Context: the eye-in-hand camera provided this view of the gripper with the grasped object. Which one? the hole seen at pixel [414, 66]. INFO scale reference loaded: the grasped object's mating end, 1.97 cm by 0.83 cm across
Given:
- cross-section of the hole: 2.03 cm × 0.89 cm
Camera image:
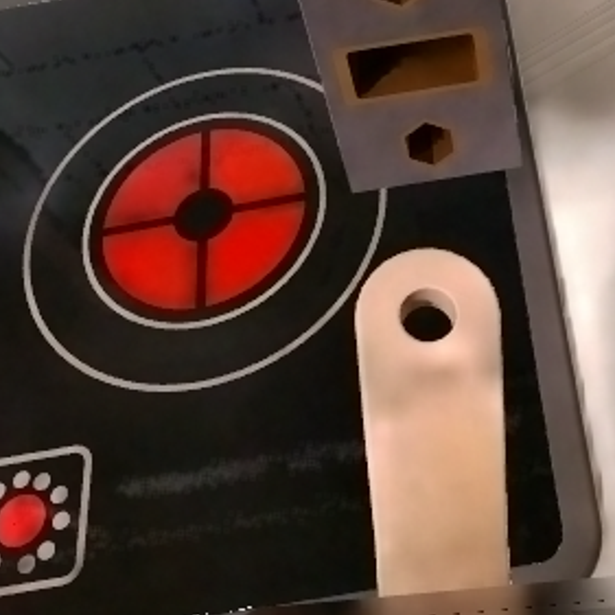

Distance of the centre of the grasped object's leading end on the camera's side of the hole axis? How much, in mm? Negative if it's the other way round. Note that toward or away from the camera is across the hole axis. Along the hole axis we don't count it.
-11.9
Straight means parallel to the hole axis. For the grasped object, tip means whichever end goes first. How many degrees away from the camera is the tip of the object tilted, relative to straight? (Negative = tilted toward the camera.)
-27°
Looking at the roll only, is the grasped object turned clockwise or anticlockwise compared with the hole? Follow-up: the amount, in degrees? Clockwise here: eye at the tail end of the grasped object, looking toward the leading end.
Clockwise, 9°
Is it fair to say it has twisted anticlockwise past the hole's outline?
No
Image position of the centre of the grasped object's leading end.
[423, 257]
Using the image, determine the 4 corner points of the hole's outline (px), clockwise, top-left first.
[345, 52], [472, 32], [480, 80], [357, 99]
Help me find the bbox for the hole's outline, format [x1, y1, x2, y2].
[345, 32, 480, 99]
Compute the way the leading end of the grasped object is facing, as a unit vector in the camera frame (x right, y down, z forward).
[-0.09, -0.91, 0.40]
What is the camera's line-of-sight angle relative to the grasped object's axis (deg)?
69°
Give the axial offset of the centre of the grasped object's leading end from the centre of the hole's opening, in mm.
32.8 mm
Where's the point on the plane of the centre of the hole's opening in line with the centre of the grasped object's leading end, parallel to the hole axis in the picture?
[416, 128]
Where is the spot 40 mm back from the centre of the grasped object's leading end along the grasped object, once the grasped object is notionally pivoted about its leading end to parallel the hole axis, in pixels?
[437, 495]
